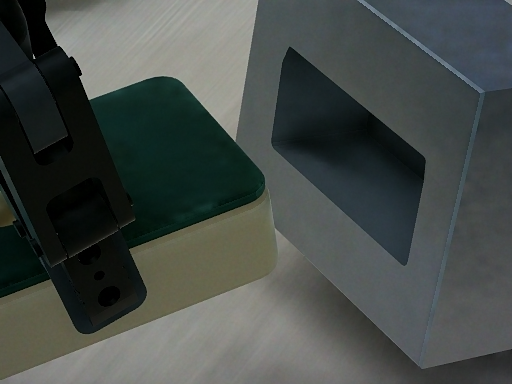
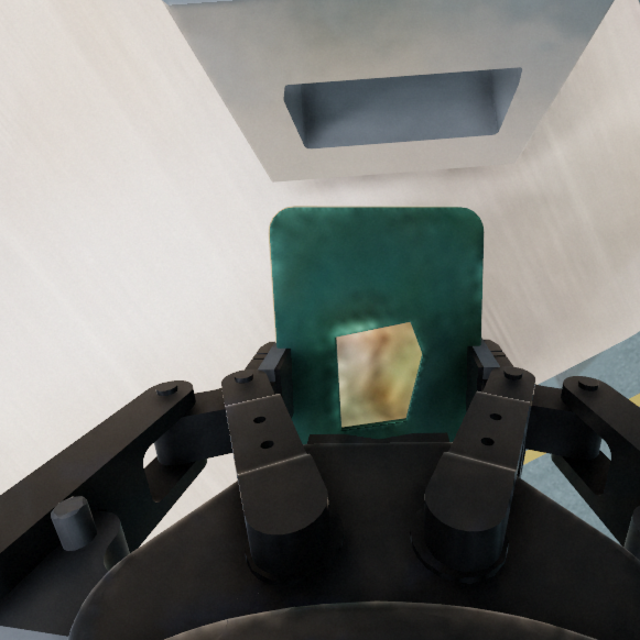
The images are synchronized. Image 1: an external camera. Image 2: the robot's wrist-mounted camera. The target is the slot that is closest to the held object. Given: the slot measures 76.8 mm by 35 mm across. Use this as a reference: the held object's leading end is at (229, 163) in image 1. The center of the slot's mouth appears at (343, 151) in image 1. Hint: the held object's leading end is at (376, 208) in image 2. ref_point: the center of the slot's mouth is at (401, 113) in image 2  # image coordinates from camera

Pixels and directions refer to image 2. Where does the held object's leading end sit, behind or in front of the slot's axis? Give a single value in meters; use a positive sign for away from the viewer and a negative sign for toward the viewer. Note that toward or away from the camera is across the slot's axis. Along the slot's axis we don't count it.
0.005
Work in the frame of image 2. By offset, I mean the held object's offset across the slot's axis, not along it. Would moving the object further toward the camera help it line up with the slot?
Yes
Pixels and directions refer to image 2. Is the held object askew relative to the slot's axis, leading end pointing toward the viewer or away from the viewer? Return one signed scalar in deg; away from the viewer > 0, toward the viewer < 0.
-16.0
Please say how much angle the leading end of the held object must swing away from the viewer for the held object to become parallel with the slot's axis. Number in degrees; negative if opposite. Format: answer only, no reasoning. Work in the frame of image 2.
16.0
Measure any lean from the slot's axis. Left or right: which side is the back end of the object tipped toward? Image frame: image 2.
Left
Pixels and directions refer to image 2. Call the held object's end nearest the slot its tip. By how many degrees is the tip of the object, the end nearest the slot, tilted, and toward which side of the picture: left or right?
4.5° to the right
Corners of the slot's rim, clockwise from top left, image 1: (285, 42), (429, 160), (405, 268), (268, 144)
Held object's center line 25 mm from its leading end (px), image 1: (152, 192)
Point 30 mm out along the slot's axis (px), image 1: (257, 164)
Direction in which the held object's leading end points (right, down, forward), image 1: [0.89, -0.34, 0.31]
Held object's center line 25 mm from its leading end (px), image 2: (377, 279)
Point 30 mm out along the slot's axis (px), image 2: (409, 194)
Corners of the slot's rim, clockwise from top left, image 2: (278, 85), (528, 66), (497, 134), (302, 149)
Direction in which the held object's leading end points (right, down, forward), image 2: [-0.01, -0.99, -0.15]
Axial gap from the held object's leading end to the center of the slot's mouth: 0.032 m
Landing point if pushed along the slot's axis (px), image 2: (369, 125)
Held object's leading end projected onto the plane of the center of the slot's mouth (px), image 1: (319, 150)
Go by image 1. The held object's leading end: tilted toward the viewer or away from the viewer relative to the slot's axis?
Toward
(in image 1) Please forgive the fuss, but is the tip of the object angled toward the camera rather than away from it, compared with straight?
Yes
